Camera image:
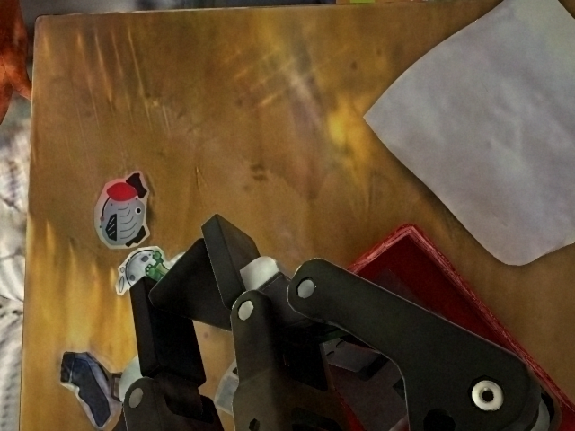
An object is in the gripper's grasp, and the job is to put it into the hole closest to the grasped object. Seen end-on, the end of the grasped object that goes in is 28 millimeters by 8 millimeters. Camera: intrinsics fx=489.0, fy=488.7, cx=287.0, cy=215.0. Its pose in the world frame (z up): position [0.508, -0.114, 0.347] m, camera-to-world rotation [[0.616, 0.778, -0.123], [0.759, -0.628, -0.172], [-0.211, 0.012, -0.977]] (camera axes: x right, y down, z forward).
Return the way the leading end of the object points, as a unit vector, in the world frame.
[0.52, 0.02, -0.86]
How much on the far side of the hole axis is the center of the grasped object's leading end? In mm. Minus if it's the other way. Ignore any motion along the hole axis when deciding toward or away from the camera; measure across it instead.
2.8
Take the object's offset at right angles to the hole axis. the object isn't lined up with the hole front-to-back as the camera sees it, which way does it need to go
forward, toward the camera
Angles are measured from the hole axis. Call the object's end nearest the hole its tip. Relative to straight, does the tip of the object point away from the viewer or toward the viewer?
toward
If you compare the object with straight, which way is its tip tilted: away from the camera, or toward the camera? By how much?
Toward the camera, 2.7 degrees
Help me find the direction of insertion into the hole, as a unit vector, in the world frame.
[0.48, 0.00, -0.88]
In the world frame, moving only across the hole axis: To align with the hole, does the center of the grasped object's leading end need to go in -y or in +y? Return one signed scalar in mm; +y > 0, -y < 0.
1.4
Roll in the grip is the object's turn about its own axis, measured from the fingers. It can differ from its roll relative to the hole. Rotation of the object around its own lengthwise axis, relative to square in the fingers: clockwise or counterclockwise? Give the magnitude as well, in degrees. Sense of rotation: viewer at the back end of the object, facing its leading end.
8.9 deg counterclockwise
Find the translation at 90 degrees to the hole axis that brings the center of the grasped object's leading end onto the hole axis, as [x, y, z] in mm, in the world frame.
[2.1, 1.4, 1.2]
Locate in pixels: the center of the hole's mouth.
[376, 355]
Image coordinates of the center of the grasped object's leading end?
[370, 352]
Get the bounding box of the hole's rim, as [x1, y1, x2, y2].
[352, 330, 402, 381]
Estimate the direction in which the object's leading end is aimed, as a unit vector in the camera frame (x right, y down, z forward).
[0.51, 0.38, 0.77]
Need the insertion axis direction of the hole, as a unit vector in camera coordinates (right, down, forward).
[0.48, 0.36, 0.80]
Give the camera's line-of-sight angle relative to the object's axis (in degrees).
23.8
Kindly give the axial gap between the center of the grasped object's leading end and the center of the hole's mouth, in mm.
4.2
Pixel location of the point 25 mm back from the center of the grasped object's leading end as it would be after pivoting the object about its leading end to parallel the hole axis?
[354, 346]
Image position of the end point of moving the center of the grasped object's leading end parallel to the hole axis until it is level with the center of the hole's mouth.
[372, 353]
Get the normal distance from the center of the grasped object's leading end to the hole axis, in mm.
2.8
